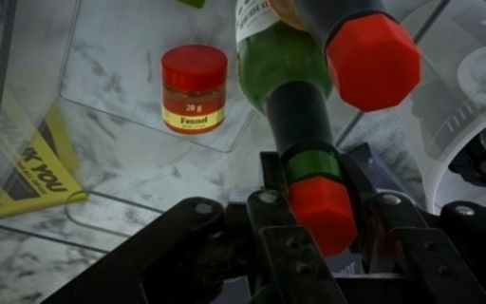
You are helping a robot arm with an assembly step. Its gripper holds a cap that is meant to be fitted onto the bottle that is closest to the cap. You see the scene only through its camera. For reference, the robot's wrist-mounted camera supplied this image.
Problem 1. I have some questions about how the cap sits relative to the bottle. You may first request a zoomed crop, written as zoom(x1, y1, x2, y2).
zoom(230, 130, 360, 260)
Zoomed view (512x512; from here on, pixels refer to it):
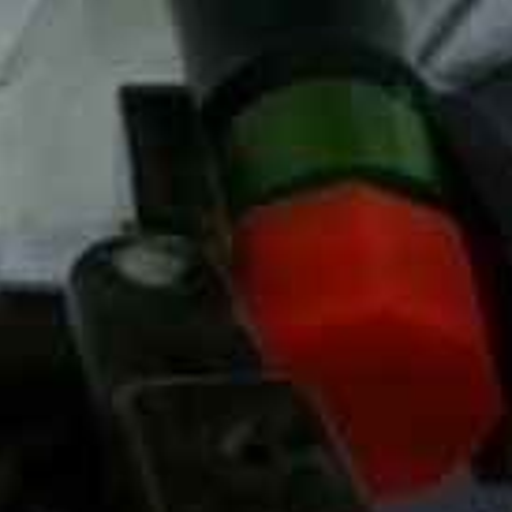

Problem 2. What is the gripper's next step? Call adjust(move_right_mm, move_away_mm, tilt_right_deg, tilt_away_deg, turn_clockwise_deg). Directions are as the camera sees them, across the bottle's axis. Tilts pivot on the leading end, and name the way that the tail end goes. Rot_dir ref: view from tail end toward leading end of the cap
adjust(1.5, -0.5, 0, 3, 0)
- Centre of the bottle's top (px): [340, 249]
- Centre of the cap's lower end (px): [332, 291]
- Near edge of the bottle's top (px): [321, 167]
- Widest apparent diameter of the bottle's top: 230 px
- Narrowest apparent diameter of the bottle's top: 159 px
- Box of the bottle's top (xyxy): [226, 165, 454, 327]
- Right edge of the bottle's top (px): [454, 224]
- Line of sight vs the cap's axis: 44 degrees
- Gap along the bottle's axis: 4.1 mm
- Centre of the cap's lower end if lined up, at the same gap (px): [348, 283]
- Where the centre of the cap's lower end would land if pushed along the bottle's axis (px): [324, 257]
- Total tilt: 3 degrees
